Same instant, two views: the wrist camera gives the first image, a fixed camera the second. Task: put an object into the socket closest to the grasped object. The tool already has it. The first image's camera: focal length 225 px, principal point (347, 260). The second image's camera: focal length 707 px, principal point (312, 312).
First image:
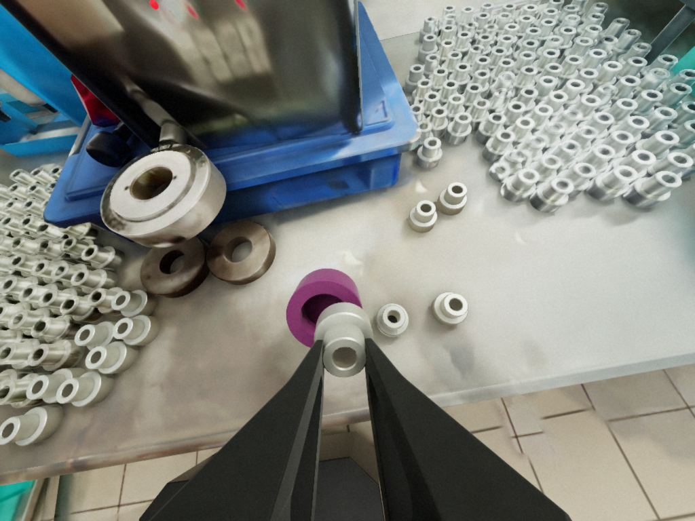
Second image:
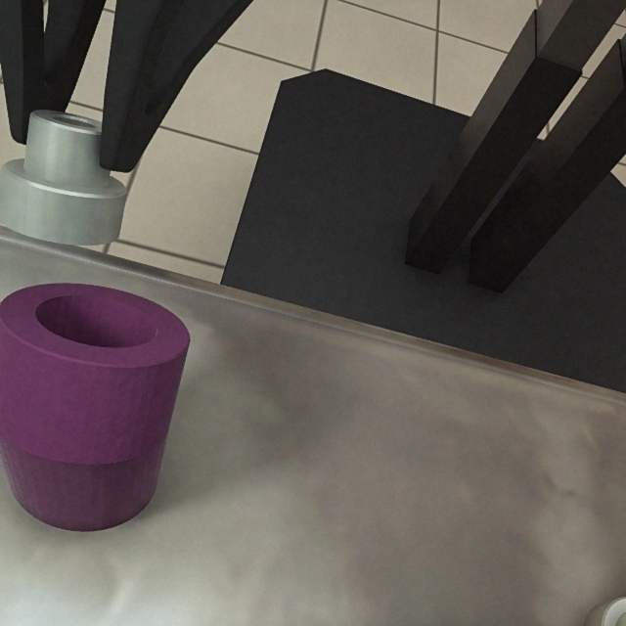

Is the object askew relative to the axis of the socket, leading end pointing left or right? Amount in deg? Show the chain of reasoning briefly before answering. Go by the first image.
Leading end at (343, 327)
20 mm back along its center line: (344, 350)
If it were straight, that would be at (343, 350)
The difference has a component of 0.4 px right
At about 2.2 px/mm, that's 0.4 / 2.2 = 0.2 mm
Its back end leans asin(0.2 / 20) = 1° that way, so its leading end points left
So: 1 degree left
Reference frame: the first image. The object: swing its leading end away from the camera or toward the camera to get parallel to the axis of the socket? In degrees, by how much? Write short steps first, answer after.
If it were straight, the object would be seen about 30° from end-on
It's seen about 29° from end-on
Its back end leans 30 - 29 = 1° toward the camera, so its leading end points away from the camera
So: 1 degree toward
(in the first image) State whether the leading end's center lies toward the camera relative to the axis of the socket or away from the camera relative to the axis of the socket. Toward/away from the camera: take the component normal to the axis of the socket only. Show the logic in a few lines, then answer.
The first image: leading end at (343, 327), socket at (324, 316)
The second image: leading end at (59, 224), socket at (98, 319)
Let g be the gap along the axis, d the offset away from the first image's camera, and s the offset to the right in the first image
s ≈ 11.5 mm
In the first image it looks 4.2 mm out along the axis: 0.46 g + 0.89 d - 0.07 s = 4.2
In the second image it looks 22.0 mm out along the axis: 0.91 g + 0.37 d + 0.18 s = 22.0
Solving: g = 24.8 mm, d = -7.2 mm
So: Toward
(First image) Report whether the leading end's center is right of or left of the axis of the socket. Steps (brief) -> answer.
Leading end at (343, 327), socket at (324, 316)
Gap along the axis ≈ 24.8 mm
Pushed straight in, it lands at (343, 307)
Its miss has a component of 17.7 px right
Scale that way ≈ 1.54 px/mm
Offset = 17.7 / 1.54 = 11.5 mm
So: Right
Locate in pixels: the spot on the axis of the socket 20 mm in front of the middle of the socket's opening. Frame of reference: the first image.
(322, 333)
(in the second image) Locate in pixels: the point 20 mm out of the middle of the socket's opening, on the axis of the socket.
(111, 250)
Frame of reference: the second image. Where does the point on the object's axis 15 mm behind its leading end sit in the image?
(68, 165)
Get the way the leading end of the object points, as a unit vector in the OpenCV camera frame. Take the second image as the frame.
[-0.26, 0.90, 0.34]
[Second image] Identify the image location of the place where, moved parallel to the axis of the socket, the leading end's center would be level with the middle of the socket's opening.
(45, 313)
